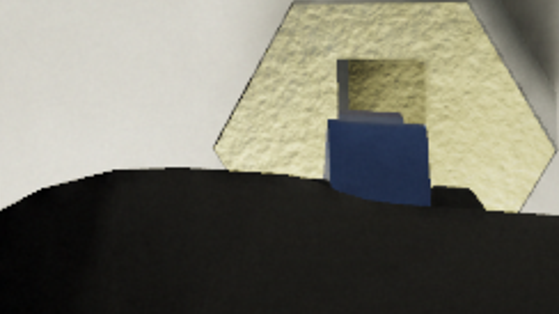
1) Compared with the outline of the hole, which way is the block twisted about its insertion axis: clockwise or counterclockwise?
It's twisted clockwise.
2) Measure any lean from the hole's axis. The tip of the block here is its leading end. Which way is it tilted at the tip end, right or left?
left
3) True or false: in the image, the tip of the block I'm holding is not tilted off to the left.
False
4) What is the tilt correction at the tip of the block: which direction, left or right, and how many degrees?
Right, 9°
